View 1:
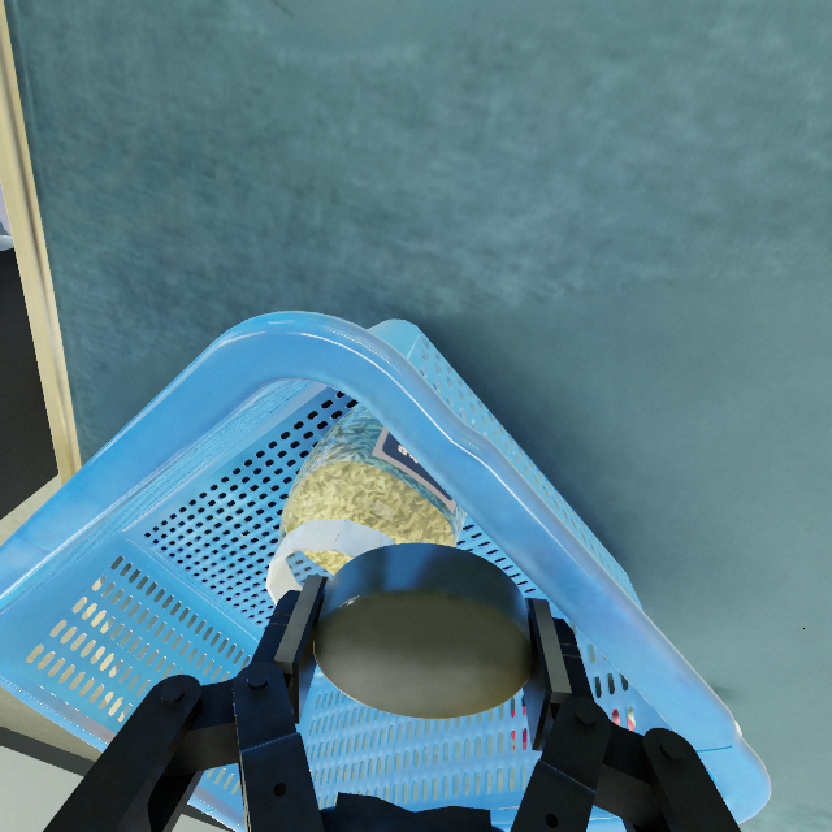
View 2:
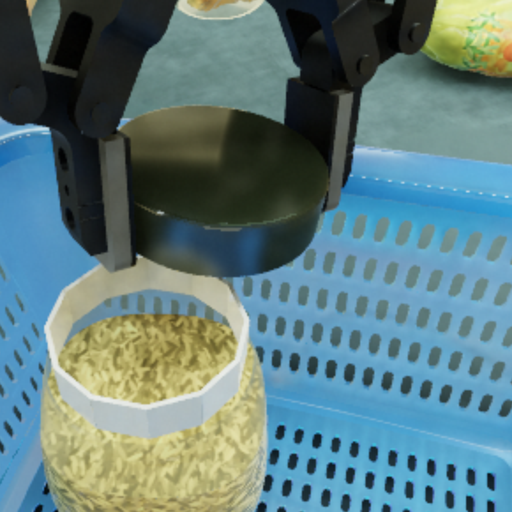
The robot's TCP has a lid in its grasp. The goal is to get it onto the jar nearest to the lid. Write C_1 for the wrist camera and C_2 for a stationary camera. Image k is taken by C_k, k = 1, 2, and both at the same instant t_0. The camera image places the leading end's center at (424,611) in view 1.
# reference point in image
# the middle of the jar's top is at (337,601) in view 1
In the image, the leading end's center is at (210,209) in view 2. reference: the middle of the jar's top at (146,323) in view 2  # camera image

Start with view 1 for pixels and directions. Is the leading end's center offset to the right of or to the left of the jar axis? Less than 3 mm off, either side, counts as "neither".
right

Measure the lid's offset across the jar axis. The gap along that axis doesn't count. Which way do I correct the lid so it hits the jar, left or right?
left

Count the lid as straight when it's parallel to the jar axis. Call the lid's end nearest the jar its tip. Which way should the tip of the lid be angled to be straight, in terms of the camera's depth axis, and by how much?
Toward the camera, 2°

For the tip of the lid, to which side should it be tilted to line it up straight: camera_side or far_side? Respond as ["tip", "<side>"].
["tip", "camera_side"]

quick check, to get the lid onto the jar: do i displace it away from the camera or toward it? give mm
away from the camera, 27.2 mm

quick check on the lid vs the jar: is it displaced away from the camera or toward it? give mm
toward the camera, 27.2 mm

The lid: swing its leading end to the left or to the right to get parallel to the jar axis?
right

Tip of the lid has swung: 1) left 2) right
1
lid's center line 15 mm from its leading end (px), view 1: (421,655)
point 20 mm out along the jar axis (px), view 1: (317,650)
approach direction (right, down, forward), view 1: [0.21, -0.53, 0.82]
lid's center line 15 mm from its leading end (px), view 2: (216,166)
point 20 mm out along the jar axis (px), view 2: (141,272)
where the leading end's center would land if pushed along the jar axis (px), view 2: (210,237)
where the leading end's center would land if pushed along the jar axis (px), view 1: (431,583)
